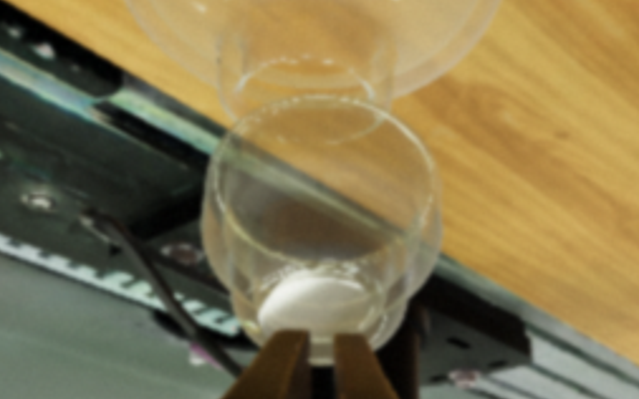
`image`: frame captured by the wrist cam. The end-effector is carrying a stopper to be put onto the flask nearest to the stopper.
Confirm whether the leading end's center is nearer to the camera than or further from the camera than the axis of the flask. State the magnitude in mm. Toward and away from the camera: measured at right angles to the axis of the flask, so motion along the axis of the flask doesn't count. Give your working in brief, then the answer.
Leading end at (324, 188), flask at (305, 105)
Gap along the axis ≈ 17.1 mm
Pushed straight on, it lands at (327, 101)
Its miss has a component of 5.6 px nearer to the camera
Scale that way ≈ 3.18 px/mm
Offset = 5.6 / 3.18 = 1.8 mm
Answer: Nearer, 1.8 mm
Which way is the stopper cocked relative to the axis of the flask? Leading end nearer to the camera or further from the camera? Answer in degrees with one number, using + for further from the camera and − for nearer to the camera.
22
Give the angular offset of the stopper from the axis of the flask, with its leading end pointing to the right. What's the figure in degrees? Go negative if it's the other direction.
1
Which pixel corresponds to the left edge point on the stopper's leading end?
(206, 181)
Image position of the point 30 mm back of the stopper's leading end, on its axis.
(318, 317)
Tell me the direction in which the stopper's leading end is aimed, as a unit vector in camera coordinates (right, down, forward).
[-0.02, -0.69, 0.72]
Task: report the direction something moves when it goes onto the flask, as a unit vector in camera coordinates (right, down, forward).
[0.01, -0.91, 0.41]
